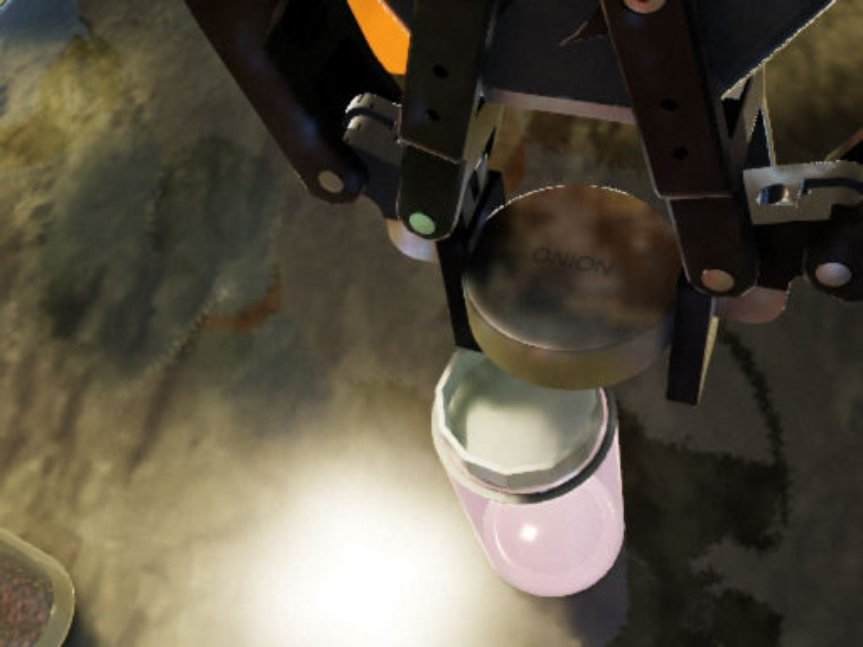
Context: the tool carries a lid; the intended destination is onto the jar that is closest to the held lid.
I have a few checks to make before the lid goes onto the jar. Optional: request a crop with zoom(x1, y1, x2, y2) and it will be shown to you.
zoom(340, 90, 770, 520)
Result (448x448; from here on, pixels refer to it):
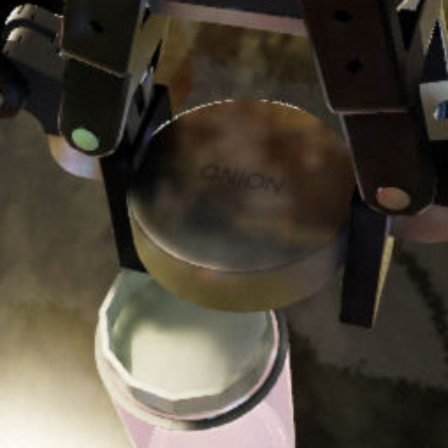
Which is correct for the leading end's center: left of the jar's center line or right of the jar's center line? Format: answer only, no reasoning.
Right
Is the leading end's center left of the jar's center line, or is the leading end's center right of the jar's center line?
Right
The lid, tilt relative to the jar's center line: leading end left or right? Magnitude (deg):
3 degrees left
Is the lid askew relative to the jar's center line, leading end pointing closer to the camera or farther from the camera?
Closer
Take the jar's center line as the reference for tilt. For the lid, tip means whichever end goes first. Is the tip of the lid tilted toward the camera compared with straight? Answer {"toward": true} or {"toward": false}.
{"toward": true}
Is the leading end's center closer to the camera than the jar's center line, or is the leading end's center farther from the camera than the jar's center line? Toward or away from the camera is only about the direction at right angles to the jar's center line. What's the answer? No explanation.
Farther
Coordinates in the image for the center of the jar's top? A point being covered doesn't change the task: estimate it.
(184, 318)
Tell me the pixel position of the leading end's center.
(242, 221)
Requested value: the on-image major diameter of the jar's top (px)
174
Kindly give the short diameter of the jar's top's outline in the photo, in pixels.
153
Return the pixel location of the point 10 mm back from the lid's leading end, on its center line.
(241, 188)
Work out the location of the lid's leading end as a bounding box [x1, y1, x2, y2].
[133, 140, 356, 313]
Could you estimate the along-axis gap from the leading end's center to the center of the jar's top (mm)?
23
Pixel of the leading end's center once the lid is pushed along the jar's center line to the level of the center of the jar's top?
(249, 277)
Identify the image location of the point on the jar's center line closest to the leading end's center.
(170, 265)
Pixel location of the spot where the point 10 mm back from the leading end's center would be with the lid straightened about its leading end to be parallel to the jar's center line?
(239, 193)
